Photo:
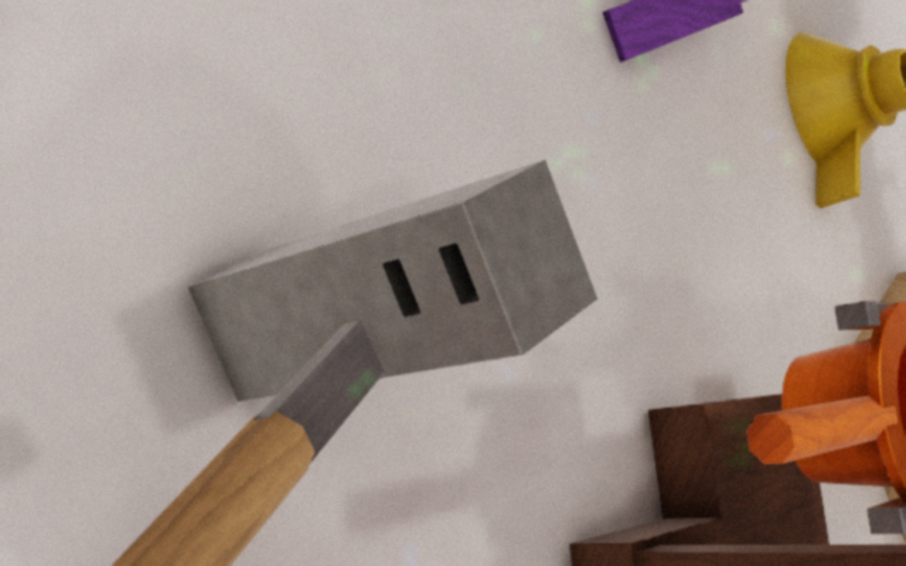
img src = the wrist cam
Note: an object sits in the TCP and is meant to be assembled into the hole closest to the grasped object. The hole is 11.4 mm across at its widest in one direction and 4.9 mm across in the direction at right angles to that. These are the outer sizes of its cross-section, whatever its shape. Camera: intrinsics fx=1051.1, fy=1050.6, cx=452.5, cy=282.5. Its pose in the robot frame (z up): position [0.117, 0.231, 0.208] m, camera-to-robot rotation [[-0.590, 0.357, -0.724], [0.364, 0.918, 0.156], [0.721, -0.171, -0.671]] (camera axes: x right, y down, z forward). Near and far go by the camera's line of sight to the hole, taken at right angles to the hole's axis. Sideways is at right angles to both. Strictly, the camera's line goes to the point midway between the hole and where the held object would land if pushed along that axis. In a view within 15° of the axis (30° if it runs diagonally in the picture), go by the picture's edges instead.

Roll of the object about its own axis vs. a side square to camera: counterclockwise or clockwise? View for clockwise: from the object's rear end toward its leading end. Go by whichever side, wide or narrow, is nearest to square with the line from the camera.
clockwise
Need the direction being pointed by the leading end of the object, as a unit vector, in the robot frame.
[-0.96, -0.13, -0.24]
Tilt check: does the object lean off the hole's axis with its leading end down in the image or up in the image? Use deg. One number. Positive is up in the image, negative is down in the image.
11
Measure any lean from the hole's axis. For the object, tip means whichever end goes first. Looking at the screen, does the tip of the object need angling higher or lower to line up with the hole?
Lower
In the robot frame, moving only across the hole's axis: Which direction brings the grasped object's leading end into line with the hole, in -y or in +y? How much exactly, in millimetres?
-y, 2.3 mm
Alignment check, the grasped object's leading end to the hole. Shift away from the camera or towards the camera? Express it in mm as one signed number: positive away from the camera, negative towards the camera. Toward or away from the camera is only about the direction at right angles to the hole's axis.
0.2
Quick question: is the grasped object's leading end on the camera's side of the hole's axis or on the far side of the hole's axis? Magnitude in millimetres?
camera's side, 0.2 mm
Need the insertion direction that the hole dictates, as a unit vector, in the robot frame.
[-1.00, 0.00, 0.00]
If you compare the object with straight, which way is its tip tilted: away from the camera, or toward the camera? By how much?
Away from the camera, 12 degrees
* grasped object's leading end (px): [364, 348]
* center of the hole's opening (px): [458, 274]
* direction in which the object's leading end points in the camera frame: [0.35, -0.42, 0.84]
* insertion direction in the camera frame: [0.59, -0.36, 0.72]
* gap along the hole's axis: 28.5 mm
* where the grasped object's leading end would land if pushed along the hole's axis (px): [466, 285]
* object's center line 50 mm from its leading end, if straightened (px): [110, 505]
